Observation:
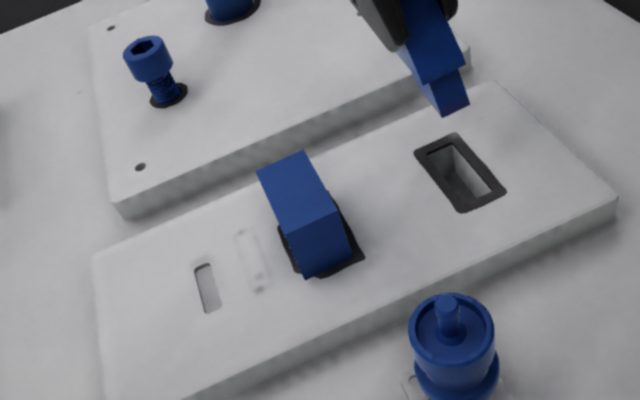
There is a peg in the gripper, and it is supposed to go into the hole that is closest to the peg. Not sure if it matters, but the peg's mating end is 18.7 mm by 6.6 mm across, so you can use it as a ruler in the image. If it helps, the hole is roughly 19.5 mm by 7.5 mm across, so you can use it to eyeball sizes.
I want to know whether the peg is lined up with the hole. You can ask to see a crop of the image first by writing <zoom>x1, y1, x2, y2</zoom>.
<zoom>250, 0, 550, 300</zoom>
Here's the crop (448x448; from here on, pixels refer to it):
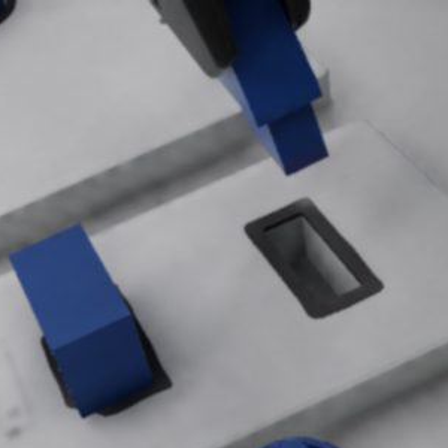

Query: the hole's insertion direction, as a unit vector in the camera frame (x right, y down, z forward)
[0.24, 0.65, 0.72]

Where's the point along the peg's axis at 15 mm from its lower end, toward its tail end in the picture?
(254, 55)

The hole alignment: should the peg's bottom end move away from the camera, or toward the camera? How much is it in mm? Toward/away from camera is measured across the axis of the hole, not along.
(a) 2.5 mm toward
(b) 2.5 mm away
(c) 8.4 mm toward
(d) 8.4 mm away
c

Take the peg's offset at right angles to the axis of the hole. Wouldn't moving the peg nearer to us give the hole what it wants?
Yes

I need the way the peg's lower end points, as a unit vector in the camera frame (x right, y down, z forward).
[0.42, 0.73, 0.54]

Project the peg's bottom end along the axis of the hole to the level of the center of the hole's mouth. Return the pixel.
(296, 220)

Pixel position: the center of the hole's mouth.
(310, 255)

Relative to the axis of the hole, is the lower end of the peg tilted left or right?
right

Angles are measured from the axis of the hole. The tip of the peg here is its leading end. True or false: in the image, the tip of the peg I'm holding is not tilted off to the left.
True

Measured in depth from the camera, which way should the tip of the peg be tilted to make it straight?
Away from the camera

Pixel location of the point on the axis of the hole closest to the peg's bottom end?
(302, 177)

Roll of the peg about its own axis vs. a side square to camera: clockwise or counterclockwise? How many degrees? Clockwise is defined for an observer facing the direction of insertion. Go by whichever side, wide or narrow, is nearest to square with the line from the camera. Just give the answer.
counterclockwise, 10 deg

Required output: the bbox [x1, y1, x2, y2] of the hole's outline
[261, 210, 364, 305]

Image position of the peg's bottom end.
(287, 141)

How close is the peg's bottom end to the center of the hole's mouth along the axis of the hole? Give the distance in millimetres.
16.6 mm

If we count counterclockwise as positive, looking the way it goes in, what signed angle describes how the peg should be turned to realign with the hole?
6°

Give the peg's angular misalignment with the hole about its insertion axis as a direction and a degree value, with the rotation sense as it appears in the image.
clockwise 6 deg

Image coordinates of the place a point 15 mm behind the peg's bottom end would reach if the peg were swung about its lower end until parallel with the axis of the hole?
(277, 58)

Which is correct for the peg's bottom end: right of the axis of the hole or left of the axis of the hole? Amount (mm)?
left, 1.7 mm

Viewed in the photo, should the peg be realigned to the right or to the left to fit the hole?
Right

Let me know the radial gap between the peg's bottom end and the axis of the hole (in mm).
8.6 mm
